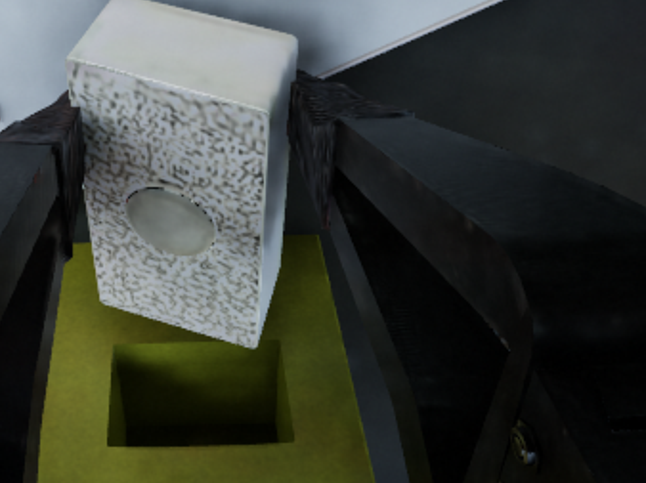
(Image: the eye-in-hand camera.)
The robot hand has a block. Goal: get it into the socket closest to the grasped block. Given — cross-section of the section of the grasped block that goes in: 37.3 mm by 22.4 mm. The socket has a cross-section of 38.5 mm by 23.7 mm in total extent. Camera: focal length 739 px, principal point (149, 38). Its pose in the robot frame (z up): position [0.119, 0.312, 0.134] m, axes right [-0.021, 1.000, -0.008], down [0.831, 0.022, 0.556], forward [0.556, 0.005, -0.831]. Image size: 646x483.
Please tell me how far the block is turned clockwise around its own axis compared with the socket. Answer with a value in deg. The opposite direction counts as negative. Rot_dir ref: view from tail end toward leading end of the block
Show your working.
Across its leading end, its midline runs from (118, 265) to (269, 307)
Matched to the socket, that would run from (112, 288) to (270, 283)
So it's rolled about 21° clockwise
Answer: +21

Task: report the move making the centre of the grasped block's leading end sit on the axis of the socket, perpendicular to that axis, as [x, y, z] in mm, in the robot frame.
[0.0, 0.3, 19.5]

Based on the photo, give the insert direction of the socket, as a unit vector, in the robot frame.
[1.00, 0.09, 0.00]

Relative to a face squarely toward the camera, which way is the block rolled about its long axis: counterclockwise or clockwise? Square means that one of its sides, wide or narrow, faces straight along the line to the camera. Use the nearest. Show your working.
Across its leading end, its midline runs from (118, 265) to (269, 307)
Square to the camera, that would run from (112, 289) to (270, 282)
So it's rolled about 21° clockwise
Answer: clockwise

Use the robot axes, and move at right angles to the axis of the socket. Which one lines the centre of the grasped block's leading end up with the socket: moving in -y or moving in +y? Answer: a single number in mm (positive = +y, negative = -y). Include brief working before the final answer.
Move right ≈ 0.1 mm, along [-0.09, 1.00, -0.01]
Move away from the camera ≈ -19.5 mm, along [0.00, -0.01, -1.00]
y: 0.1 × 1.0 + -19.5 × -0.01 = 0.3 mm
Answer: +0.3

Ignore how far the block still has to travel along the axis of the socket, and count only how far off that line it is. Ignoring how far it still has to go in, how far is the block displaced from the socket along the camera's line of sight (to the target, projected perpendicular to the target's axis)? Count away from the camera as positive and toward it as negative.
+19.5 mm

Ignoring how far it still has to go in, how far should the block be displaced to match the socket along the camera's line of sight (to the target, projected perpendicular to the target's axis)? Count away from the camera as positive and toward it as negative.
-19.5 mm

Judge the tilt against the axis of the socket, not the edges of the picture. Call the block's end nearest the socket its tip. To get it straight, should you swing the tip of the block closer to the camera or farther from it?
closer

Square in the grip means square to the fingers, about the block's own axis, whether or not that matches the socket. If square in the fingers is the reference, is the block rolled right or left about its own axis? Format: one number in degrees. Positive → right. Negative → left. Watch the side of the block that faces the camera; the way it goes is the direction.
-23

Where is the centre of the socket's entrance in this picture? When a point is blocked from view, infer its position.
(197, 390)

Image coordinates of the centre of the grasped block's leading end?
(191, 285)

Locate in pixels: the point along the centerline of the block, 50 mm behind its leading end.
(182, 125)

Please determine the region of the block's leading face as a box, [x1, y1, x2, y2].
[99, 230, 280, 351]

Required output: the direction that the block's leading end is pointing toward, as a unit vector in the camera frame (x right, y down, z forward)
[0.07, 0.81, 0.58]

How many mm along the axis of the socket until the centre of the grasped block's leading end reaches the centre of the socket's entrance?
10.3 mm

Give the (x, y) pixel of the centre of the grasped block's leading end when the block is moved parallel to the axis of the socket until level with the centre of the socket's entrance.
(192, 313)
